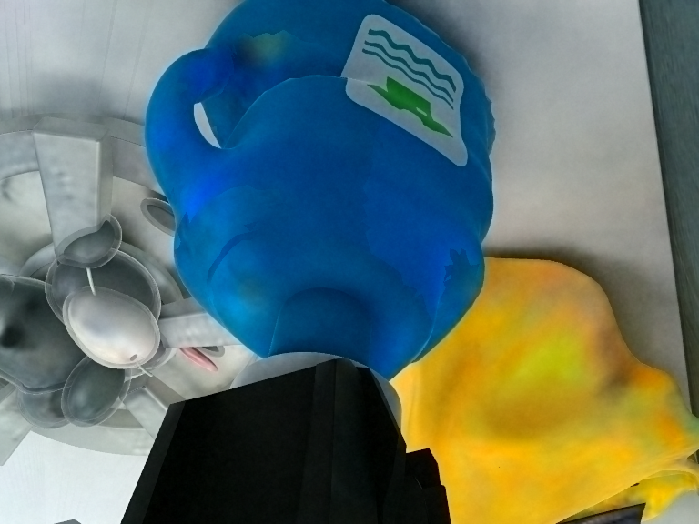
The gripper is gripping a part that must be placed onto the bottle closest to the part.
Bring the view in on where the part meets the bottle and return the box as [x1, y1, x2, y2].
[160, 190, 450, 480]
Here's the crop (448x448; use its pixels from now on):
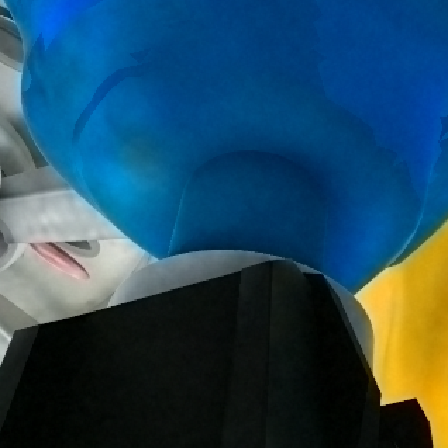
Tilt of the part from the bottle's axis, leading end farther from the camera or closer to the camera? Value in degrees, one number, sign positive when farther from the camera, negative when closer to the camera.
-11.2
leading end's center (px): [240, 328]
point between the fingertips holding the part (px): [265, 359]
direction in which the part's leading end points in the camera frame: [0.07, -0.72, 0.69]
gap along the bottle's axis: 5.2 mm
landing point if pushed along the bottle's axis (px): [246, 289]
